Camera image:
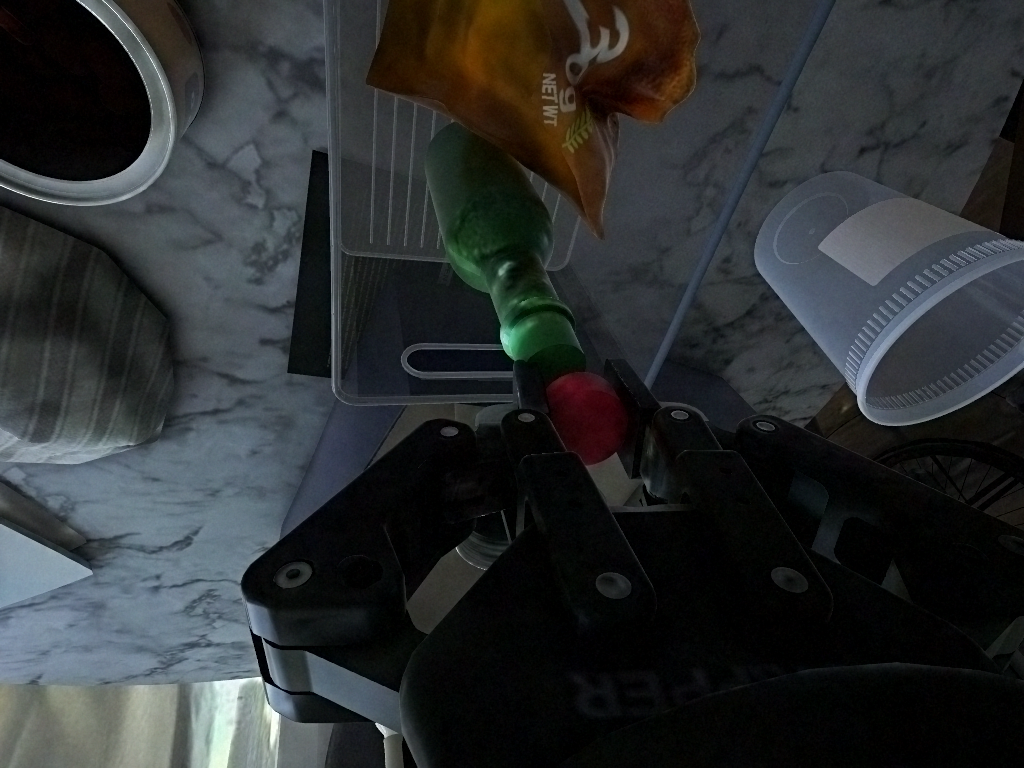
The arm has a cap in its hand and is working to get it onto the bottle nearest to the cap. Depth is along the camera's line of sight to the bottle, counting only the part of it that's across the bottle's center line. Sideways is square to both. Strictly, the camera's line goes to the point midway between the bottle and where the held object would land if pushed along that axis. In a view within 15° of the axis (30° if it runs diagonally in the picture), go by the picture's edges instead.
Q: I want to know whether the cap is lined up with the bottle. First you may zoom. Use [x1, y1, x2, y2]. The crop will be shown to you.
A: [470, 300, 630, 460]
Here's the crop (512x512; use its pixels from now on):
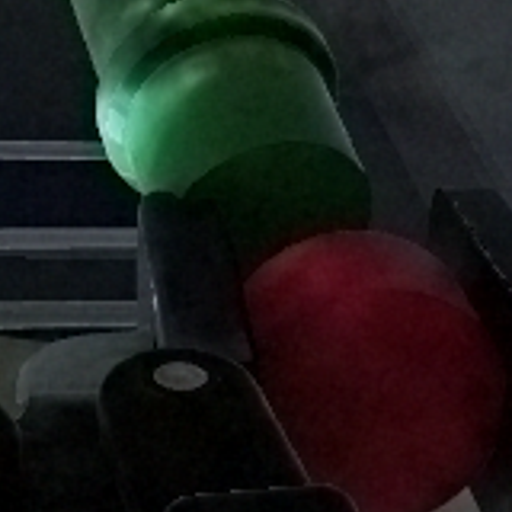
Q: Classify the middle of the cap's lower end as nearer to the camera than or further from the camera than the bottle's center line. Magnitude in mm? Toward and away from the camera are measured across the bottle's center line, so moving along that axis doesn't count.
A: 3.1 mm further
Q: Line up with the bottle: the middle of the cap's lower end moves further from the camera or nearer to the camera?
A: Nearer
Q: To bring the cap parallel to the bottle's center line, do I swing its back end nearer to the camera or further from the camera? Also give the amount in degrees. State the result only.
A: 19.0 degrees further
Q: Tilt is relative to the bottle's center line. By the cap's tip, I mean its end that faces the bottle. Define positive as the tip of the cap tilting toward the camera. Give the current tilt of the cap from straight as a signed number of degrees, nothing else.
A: -19.0
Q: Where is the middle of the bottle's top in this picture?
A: [269, 226]
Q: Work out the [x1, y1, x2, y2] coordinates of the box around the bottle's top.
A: [164, 141, 373, 305]
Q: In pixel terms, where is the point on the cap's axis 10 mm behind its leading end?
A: [366, 399]
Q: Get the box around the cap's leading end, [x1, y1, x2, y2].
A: [215, 229, 469, 457]
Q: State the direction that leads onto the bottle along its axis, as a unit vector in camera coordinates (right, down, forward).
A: [-0.22, -0.66, 0.72]
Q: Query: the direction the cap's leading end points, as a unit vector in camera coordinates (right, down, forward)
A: [-0.10, -0.42, 0.90]
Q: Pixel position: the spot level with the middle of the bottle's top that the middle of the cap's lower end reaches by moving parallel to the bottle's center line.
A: [296, 239]
